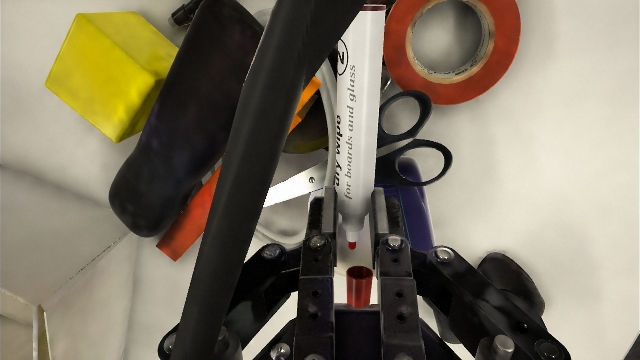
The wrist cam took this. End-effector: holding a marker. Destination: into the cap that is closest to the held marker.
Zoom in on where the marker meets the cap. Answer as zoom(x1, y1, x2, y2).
zoom(280, 190, 410, 320)
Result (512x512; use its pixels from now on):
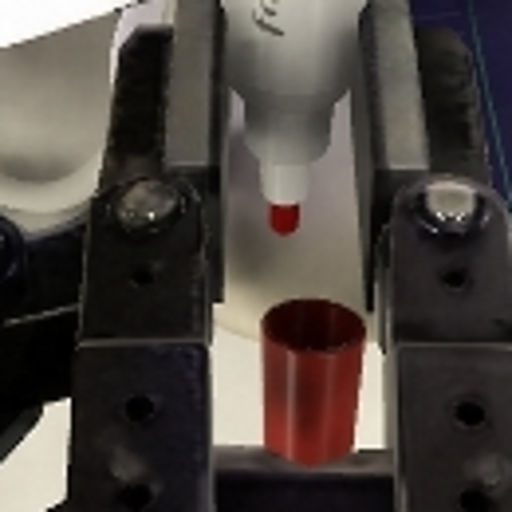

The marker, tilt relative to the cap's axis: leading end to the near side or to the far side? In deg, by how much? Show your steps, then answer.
If it were straight, the marker would be seen about 62° from end-on
It's seen about 55° from end-on
Its tail end leans 62 - 55 = 7° to the near side, so its leading end points to the far side
=> 7 degrees to the far side

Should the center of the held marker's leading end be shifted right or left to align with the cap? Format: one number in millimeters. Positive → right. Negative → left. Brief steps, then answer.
Leading end at (283,231), cap at (313,324)
Gap along the axis ≈ 16.5 mm
Pushed straight in, it lands at (279,337)
Its miss has a component of 33.6 px left
Scale that way ≈ 7.19 px/mm
Offset = 33.6 / 7.19 = 4.7 mm
=> 4.7

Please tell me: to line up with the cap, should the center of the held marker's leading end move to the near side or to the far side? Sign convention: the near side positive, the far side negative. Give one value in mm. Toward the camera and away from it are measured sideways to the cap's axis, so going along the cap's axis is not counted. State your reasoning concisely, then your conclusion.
Leading end at (283,231), cap at (313,324)
Gap along the axis ≈ 16.5 mm
Pushed straight in, it lands at (279,337)
Its miss has a component of 15.0 px to the near side
Scale that way ≈ 3.87 px/mm
Offset = 15.0 / 3.87 = 3.9 mm
=> -3.9

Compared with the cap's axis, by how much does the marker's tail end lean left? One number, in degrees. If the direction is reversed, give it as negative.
0
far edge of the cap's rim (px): (314,301)
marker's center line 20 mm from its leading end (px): (288,103)
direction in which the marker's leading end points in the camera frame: [0.00, 0.90, 0.43]
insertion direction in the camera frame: [-0.01, 0.95, 0.32]
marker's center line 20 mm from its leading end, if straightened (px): (288,95)
